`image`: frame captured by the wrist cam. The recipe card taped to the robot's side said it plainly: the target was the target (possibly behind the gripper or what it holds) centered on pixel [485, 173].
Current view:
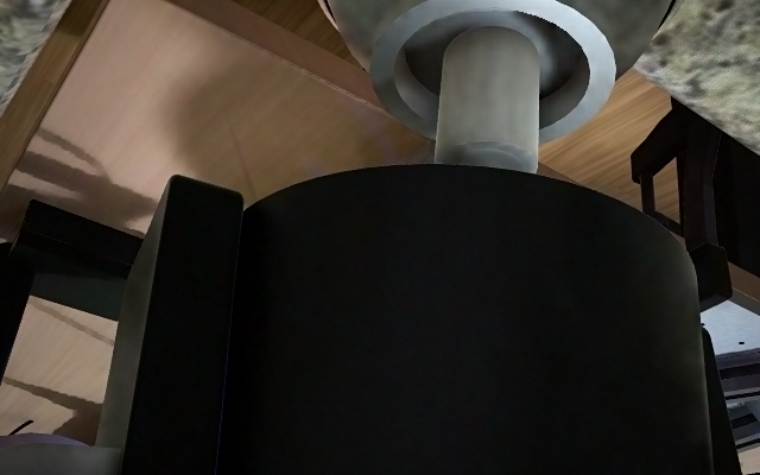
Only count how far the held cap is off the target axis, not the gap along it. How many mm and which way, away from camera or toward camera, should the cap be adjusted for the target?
2.6 mm toward the camera.

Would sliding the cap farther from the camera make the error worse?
Yes

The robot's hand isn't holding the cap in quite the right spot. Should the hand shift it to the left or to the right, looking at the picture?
It should shift it to the right.

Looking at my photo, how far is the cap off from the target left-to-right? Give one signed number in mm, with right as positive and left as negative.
-3.1 mm

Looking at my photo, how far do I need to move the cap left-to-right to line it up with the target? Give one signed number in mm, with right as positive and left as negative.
+3.1 mm
